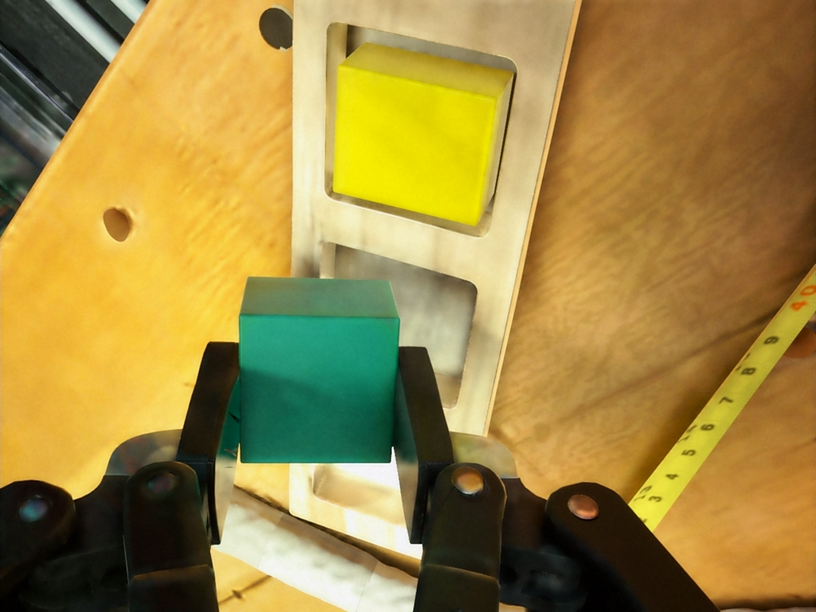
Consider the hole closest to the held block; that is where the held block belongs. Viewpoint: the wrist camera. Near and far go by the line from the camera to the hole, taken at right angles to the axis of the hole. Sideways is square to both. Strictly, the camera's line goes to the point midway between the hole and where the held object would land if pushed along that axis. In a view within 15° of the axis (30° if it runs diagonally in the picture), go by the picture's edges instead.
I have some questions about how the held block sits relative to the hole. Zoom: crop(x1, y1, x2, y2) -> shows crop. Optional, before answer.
crop(210, 130, 610, 530)
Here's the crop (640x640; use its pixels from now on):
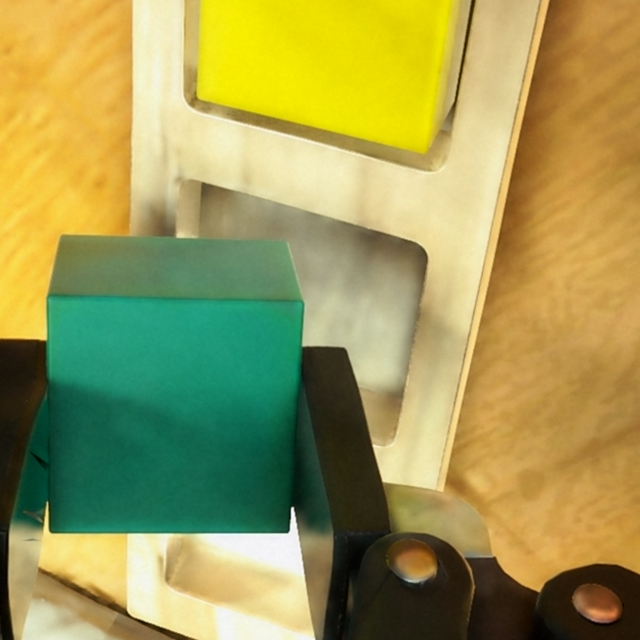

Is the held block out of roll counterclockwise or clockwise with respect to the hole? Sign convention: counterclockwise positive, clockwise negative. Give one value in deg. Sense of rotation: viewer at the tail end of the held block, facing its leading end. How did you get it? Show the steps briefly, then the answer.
Across its leading end, its midline runs from (59, 345) to (282, 348)
Matched to the hole, that would run from (59, 338) to (282, 355)
So it's rolled about 4° counterclockwise
Answer: 4

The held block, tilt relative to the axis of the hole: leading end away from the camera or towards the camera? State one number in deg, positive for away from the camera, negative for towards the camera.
25

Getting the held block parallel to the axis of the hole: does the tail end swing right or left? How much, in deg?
left, 15°

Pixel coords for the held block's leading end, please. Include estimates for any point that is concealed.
(172, 346)

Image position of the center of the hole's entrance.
(290, 318)

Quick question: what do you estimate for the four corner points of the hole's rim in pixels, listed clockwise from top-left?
(178, 174), (432, 245), (393, 450), (169, 380)

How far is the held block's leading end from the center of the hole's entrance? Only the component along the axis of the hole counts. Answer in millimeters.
13.3 mm

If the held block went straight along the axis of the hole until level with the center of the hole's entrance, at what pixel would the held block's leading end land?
(208, 295)
